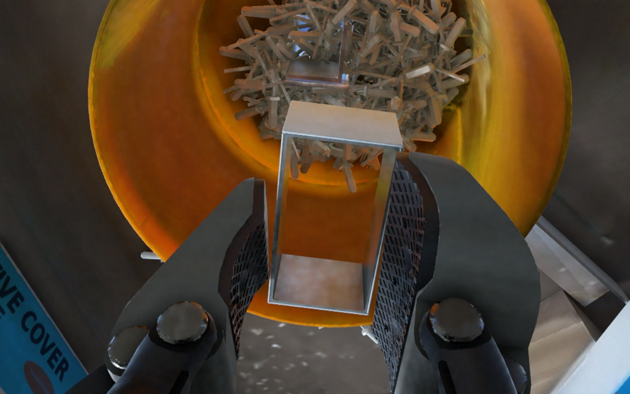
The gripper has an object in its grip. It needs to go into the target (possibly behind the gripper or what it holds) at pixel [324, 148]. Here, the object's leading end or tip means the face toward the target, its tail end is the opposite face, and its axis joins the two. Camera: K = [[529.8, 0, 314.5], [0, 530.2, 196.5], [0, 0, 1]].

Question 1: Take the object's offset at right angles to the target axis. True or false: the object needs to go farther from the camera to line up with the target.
False

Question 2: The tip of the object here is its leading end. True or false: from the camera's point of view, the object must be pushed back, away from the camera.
False

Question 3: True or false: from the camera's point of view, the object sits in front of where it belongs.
False

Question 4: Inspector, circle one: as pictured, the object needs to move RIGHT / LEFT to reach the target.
Left

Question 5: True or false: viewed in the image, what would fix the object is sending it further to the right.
False

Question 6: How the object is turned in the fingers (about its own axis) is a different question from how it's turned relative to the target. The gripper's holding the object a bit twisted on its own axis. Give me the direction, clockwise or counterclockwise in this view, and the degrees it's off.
Clockwise, 5°
